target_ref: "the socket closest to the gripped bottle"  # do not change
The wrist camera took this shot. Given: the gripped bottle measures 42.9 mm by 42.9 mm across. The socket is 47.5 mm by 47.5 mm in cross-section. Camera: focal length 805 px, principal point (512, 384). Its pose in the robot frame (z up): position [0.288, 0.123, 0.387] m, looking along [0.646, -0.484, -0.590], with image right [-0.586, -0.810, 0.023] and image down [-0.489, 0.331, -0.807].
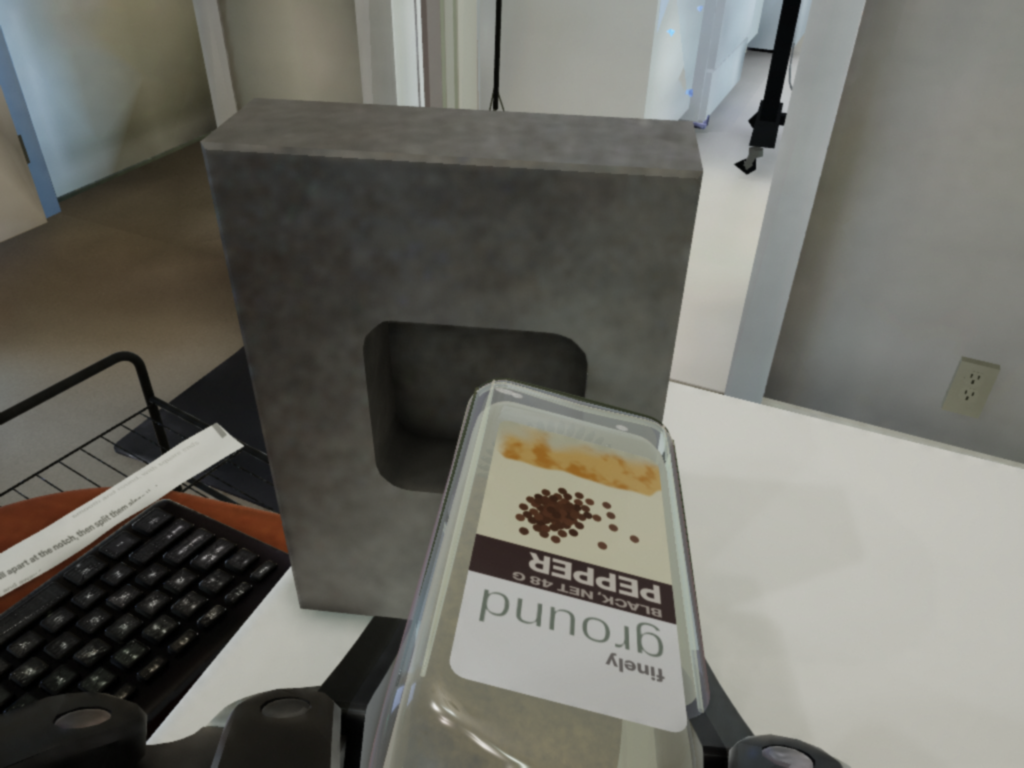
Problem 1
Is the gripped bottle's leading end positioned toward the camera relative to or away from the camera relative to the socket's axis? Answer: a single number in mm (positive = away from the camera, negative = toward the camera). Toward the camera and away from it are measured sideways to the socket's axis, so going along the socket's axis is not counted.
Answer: +4.2
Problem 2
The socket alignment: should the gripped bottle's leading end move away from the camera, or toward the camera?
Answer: Toward
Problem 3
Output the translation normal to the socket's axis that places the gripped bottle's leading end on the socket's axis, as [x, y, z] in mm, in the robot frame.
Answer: [12.2, 13.4, 6.2]
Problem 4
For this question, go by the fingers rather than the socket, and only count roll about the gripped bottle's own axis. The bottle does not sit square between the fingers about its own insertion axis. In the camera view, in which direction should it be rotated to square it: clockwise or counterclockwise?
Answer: Counterclockwise
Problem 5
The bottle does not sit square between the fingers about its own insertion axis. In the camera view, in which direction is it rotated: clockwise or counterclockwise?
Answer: Clockwise
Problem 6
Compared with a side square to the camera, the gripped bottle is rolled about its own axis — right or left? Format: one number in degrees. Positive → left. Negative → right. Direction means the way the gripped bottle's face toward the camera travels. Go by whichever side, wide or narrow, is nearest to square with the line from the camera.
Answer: -12
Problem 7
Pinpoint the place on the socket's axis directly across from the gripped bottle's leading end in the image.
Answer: (468, 445)
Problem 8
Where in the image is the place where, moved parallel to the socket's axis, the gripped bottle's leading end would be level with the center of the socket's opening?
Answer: (555, 447)
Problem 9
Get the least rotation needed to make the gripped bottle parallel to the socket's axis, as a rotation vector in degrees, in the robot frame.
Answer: [-5, -5, -1]
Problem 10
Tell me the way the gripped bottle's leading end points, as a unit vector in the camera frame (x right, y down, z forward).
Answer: [0.10, -0.48, 0.87]
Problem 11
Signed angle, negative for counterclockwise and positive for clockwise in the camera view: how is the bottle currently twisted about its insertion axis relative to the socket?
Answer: 13°
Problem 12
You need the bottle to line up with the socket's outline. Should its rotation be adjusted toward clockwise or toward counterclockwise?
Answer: It should be adjusted toward counterclockwise.
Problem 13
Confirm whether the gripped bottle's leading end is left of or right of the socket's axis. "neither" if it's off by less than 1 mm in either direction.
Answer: Right
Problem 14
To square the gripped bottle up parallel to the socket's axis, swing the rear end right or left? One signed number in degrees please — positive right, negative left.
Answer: 0
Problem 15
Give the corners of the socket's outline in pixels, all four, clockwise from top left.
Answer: (359, 318), (591, 335), (576, 506), (378, 487)
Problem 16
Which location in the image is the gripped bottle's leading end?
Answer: (552, 475)
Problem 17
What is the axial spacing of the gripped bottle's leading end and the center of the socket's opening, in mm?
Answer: 9.1
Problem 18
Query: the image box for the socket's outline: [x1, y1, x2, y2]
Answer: [359, 318, 591, 506]
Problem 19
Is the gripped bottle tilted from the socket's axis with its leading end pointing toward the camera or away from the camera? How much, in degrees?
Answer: 7 degrees away
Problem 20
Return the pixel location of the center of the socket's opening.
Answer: (475, 418)
